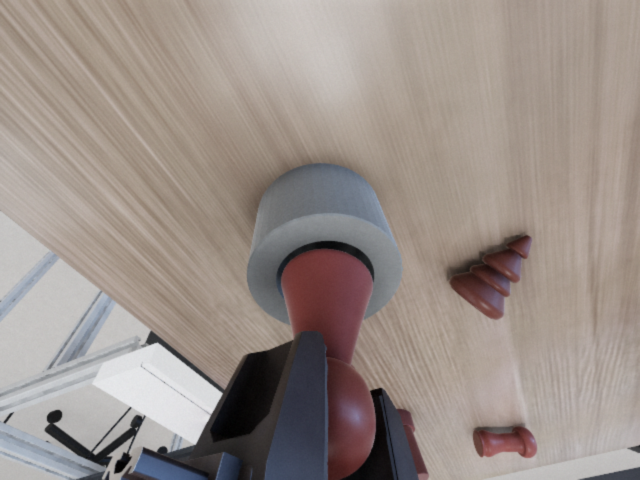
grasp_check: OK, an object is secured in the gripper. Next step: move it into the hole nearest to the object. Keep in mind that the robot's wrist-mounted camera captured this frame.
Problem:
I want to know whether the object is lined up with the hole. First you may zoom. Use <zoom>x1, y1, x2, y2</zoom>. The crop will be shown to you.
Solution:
<zoom>250, 150, 460, 360</zoom>
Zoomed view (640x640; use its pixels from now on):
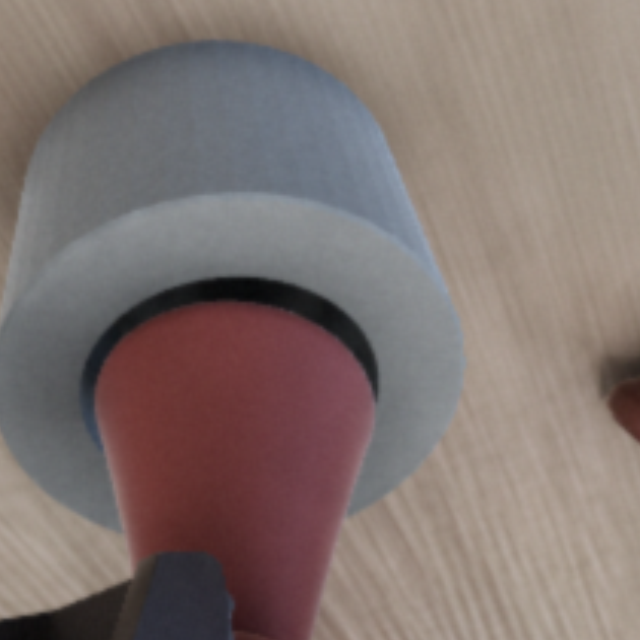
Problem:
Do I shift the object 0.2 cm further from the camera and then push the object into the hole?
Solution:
Not yet. Tilt the object's tail end 8° to the right, pivoting on its leading end. Then make that move, and push it straight in.
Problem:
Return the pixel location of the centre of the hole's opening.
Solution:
x=230, y=397
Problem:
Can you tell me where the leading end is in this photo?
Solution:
x=234, y=400
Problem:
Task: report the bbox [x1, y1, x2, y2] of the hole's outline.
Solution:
[79, 276, 378, 499]
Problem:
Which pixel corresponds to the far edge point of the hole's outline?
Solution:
x=240, y=498
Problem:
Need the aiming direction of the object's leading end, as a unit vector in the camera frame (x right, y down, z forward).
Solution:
[0.07, -0.61, 0.79]
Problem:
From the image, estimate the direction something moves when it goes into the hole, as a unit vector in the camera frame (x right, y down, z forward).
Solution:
[-0.06, -0.59, 0.81]
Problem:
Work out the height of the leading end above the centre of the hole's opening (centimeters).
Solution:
0.3 cm
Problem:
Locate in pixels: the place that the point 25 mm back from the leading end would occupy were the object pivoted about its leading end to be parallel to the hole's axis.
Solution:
x=249, y=543
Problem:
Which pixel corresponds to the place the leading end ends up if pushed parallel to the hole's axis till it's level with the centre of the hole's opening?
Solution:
x=232, y=385
